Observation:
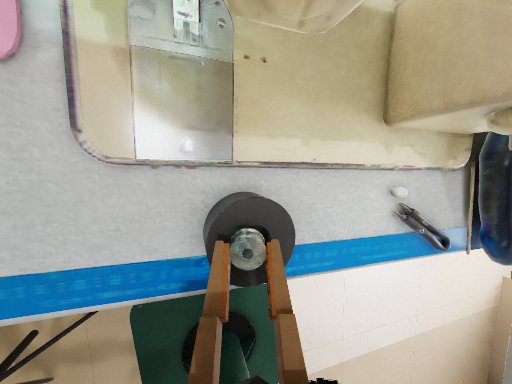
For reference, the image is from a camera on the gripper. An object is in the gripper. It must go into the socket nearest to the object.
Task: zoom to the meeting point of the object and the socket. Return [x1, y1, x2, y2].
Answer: [160, 180, 270, 290]
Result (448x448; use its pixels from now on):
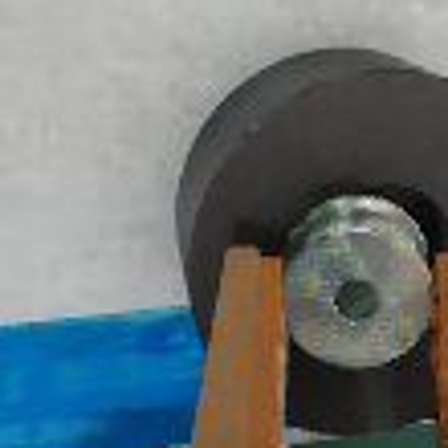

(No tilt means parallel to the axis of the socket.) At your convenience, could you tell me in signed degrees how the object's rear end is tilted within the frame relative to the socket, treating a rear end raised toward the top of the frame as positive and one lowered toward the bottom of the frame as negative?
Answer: -7°

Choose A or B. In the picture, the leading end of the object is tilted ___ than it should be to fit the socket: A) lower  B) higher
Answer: B

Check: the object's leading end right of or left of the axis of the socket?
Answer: left

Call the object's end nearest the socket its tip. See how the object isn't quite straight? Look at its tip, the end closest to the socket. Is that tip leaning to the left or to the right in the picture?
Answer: Right

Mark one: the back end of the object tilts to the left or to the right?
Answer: left

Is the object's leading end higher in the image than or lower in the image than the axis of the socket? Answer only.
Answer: higher
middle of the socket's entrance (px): (383,257)
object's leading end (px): (356,260)
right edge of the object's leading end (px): (428,261)
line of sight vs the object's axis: 28°
